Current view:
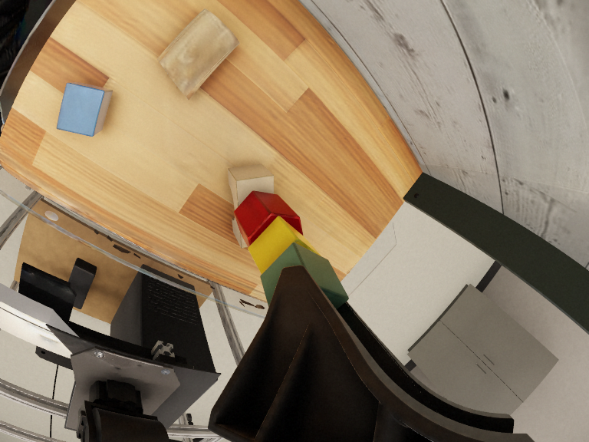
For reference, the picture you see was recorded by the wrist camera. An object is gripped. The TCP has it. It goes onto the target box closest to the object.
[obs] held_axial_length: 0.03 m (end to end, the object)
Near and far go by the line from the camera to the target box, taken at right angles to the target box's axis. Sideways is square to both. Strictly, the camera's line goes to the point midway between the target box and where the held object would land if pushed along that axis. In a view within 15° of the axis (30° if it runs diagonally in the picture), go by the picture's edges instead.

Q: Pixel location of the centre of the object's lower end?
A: [294, 267]
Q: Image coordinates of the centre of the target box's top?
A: [295, 268]
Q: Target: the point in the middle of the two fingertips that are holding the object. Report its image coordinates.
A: [310, 278]
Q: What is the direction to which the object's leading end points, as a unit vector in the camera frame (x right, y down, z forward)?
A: [-0.29, -0.58, 0.76]
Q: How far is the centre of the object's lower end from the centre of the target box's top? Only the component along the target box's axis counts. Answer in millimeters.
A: 5 mm
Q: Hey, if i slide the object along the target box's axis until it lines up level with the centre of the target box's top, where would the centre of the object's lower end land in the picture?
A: [291, 262]
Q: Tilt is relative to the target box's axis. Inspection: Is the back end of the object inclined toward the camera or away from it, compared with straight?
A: The back end is inclined 3° away from the camera.
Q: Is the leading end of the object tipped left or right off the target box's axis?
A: Right
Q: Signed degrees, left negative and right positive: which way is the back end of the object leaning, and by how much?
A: -10°
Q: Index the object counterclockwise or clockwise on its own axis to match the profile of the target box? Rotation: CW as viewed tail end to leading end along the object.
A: Clockwise
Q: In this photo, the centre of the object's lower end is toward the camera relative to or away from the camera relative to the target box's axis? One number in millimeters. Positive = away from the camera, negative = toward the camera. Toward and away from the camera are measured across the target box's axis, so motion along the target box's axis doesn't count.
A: -5
